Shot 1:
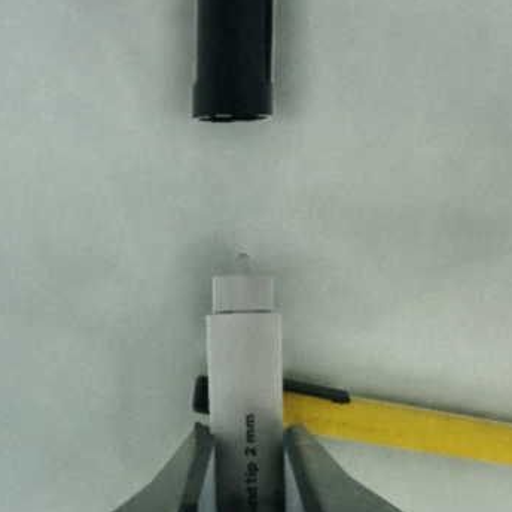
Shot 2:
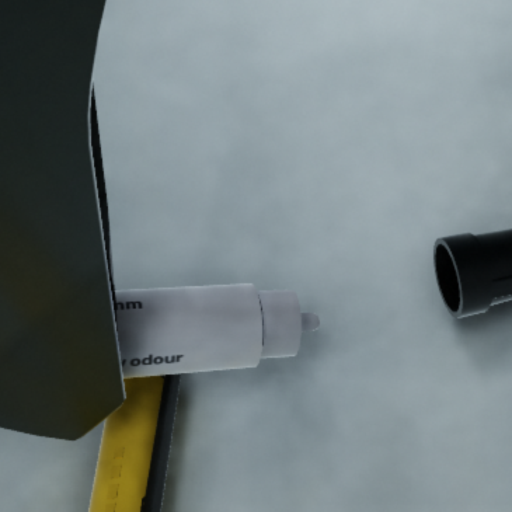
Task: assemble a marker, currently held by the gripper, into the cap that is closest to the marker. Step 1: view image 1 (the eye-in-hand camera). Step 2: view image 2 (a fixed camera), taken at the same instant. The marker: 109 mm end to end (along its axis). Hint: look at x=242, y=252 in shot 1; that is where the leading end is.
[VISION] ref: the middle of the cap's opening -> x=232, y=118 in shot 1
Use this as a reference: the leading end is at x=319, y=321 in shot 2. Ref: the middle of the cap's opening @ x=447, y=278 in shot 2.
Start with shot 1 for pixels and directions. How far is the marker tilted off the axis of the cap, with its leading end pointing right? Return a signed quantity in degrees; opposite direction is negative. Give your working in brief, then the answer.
Leading end at x=242, y=252
50 mm back along its center line: x=250, y=489
If it were straight, that would be at x=246, y=471
The difference has a component of 2.8 px right
At about 4.53 px/mm, that's 2.8 / 4.53 = 0.6 mm
Its tail end leans asin(0.6 / 50) = 1° that way, so its leading end points left
Answer: -1
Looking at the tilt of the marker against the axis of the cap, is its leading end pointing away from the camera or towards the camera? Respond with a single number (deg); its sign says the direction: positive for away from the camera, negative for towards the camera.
14
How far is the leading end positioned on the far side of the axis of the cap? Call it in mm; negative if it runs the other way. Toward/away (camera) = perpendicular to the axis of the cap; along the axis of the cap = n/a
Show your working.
Shot 1: leading end at x=242, y=252, cap at x=232, y=118
Shot 2: leading end at x=319, y=321, cap at x=447, y=278
Let g be the gap along the axis, d the offset away from shot 1's camera, and s the offset to the right in shot 1
s ≈ 1.5 mm
In shot 1 it looks 27.0 mm out along the axis: 1.0 g + 0.08 d = 27.0
In shot 2 it looks 2.6 mm across the axis (down is positive): 0.68 d + 0.73 s = 2.6
Solving: g = 26.8 mm, d = 2.2 mm
Answer: 2.2
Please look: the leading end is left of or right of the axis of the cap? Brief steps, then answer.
Leading end at x=242, y=252, cap at x=232, y=118
Gap along the axis ≈ 26.9 mm
Pushed straight in, it lands at x=240, y=119
Its miss has a component of 7.6 px right
Scale that way ≈ 4.98 px/mm
Offset = 7.6 / 4.98 = 1.5 mm
Answer: right
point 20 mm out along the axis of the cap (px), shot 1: x=234, y=220
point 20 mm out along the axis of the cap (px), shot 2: x=351, y=300
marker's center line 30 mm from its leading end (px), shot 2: x=159, y=332
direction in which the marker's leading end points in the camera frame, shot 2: [0.92, -0.02, 0.40]
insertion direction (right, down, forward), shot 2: [0.95, -0.20, 0.23]
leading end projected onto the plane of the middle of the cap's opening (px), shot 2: x=449, y=290
